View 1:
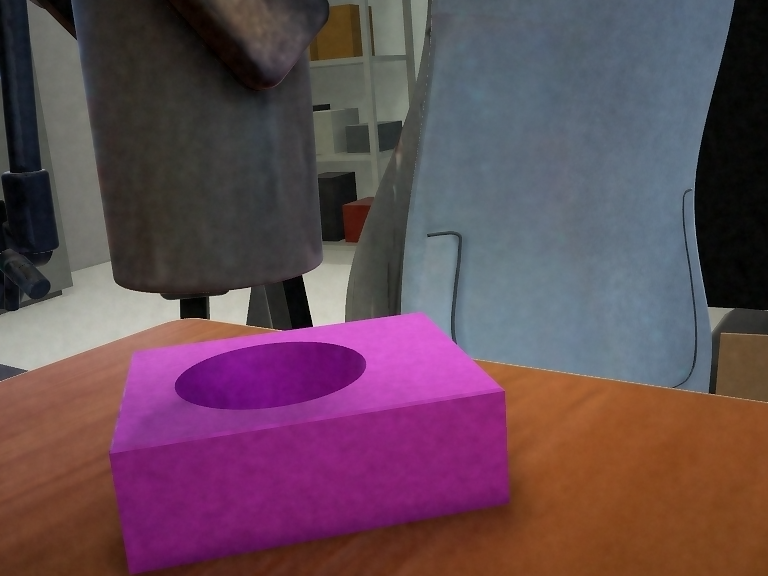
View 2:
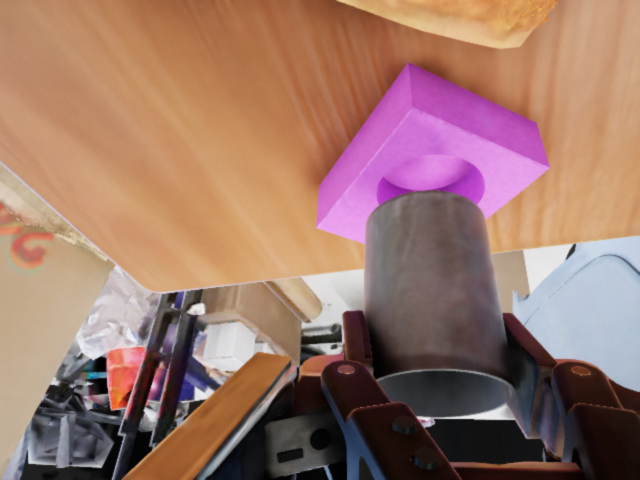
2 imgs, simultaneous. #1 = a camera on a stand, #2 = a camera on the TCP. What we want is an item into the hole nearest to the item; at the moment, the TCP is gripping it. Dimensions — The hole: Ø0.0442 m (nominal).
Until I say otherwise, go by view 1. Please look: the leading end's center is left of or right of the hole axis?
Left
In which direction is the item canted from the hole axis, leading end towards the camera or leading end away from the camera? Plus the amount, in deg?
0 degrees
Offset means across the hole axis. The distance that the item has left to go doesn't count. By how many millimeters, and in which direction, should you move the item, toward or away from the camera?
11.4 mm away from the camera
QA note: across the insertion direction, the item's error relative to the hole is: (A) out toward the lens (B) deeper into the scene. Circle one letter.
A
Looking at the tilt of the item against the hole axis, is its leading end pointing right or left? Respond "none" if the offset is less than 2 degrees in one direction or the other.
none
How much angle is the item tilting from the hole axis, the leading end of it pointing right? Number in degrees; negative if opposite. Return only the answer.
-1
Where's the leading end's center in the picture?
[221, 268]
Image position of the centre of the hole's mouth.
[271, 371]
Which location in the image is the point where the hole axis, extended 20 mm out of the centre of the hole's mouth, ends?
[262, 288]
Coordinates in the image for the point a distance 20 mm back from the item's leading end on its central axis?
[210, 172]
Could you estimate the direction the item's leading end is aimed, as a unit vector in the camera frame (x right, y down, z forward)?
[0.06, 0.97, 0.24]
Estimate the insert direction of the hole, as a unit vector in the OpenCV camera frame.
[0.07, 0.97, 0.25]
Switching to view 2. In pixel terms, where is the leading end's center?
[424, 228]
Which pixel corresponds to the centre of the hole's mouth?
[429, 193]
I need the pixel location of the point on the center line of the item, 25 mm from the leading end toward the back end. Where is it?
[428, 287]
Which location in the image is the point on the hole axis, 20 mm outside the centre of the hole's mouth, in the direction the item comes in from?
[433, 231]
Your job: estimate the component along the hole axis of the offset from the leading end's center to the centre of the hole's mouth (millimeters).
28.2
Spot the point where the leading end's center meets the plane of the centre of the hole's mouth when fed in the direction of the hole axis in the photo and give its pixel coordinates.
[419, 171]
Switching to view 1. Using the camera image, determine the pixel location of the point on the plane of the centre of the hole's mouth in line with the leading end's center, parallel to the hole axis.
[237, 394]
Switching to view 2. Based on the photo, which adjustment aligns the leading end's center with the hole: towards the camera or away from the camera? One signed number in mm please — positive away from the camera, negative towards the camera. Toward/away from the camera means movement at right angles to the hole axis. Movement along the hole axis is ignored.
13.6
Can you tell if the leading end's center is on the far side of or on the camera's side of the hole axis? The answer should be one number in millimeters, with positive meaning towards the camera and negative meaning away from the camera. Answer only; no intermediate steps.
13.6
